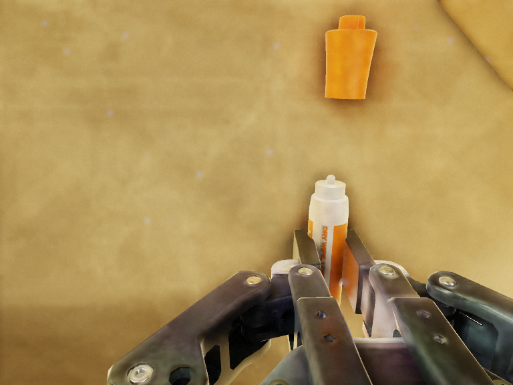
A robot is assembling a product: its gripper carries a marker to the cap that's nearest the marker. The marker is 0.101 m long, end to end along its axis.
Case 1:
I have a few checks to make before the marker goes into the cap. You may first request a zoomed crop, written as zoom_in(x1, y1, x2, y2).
zoom_in(230, 60, 480, 310)
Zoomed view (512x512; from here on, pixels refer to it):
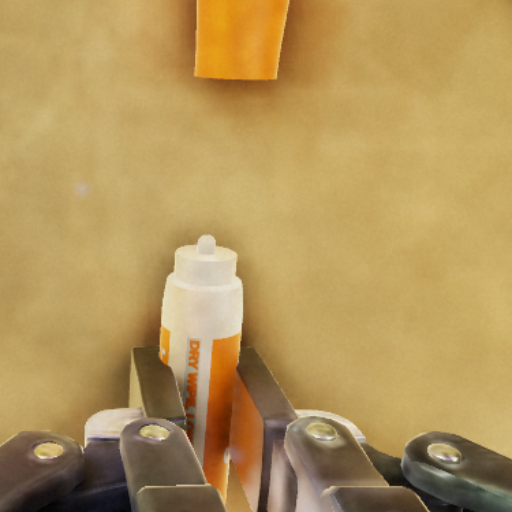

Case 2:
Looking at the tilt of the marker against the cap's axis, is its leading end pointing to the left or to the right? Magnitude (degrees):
1 deg left

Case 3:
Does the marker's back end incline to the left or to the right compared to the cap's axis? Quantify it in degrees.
1 deg right

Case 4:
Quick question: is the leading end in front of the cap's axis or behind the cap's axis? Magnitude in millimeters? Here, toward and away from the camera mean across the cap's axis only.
Hard to tell from this view: somewhere between 16 mm in front and 3 mm behind. I'd look again from closer, or from another side.
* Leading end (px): (207, 234)
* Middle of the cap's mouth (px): (234, 76)
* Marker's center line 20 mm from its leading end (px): (200, 323)
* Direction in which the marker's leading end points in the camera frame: [0.01, -0.95, -0.31]
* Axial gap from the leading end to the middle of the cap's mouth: 32 mm
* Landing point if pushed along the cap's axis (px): (222, 76)
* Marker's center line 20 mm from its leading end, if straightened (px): (199, 323)
